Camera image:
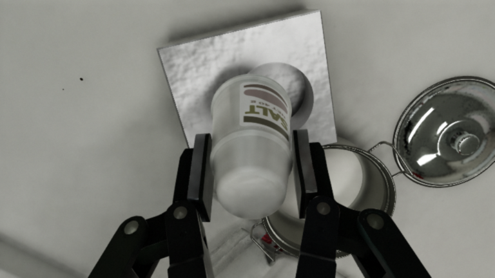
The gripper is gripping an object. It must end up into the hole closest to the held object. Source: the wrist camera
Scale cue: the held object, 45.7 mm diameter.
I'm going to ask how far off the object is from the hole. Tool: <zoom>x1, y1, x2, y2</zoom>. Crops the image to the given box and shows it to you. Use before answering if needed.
<zoom>110, 0, 370, 260</zoom>
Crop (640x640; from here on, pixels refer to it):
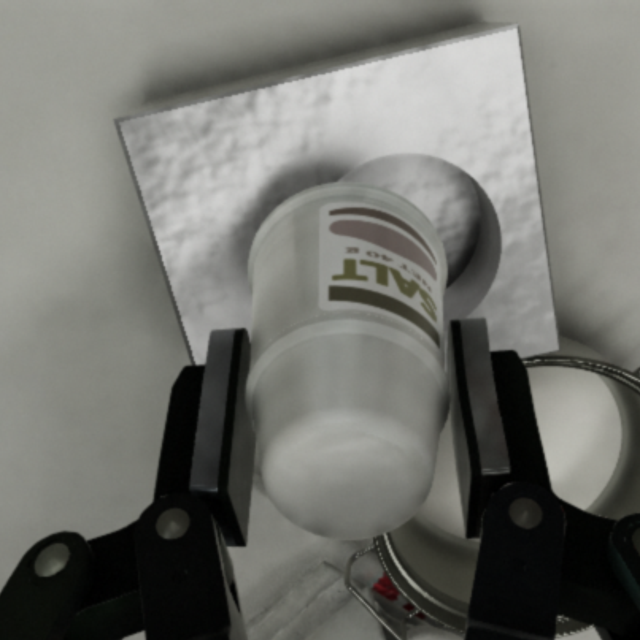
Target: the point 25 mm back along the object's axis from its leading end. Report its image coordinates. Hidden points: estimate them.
(346, 333)
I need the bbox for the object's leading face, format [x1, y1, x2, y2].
[248, 181, 446, 352]
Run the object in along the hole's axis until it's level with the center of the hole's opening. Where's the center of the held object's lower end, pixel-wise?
(343, 249)
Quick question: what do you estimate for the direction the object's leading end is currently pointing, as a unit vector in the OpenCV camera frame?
[0.02, -0.57, 0.82]
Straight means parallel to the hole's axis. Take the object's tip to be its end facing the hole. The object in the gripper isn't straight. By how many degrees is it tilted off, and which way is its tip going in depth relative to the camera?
11.6°, tip toward the camera
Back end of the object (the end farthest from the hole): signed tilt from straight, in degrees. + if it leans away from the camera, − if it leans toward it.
11.6°
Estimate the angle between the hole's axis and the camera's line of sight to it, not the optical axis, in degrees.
17.1
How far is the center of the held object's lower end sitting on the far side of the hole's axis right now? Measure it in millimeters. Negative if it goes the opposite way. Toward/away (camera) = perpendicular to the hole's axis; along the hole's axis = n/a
-5.1
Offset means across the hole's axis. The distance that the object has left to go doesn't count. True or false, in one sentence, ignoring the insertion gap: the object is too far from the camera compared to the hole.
False, it is not too far from the camera.
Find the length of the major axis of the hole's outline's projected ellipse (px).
196
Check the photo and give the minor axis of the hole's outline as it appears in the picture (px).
186
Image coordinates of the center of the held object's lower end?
(347, 272)
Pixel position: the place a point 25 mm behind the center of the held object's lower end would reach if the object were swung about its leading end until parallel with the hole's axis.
(353, 308)
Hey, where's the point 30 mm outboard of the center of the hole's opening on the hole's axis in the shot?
(419, 288)
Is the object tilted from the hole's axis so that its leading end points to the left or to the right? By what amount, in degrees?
6.6° right
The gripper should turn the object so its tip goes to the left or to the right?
So the tip goes to the left.
